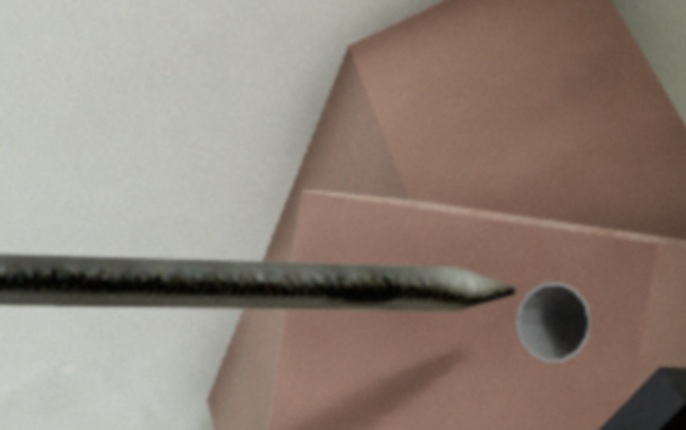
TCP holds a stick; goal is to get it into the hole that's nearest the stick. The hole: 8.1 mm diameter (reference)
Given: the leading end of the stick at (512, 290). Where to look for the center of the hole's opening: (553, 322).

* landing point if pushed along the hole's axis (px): (556, 292)
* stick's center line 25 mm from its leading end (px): (337, 287)
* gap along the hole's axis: 9.3 mm
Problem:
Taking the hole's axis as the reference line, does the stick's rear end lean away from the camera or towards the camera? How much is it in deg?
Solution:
12° away
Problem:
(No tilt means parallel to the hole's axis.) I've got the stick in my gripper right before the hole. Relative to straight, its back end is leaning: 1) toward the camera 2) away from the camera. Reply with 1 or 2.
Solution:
2
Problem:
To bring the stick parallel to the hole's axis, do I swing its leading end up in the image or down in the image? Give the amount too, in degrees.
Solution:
0°
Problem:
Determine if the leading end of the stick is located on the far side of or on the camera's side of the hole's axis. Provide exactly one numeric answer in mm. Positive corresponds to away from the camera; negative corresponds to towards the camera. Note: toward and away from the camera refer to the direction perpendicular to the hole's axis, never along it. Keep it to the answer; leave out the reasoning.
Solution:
-0.3
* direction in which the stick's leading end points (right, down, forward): [0.84, 0.00, 0.55]
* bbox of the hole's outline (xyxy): [519, 285, 587, 358]
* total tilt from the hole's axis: 12°
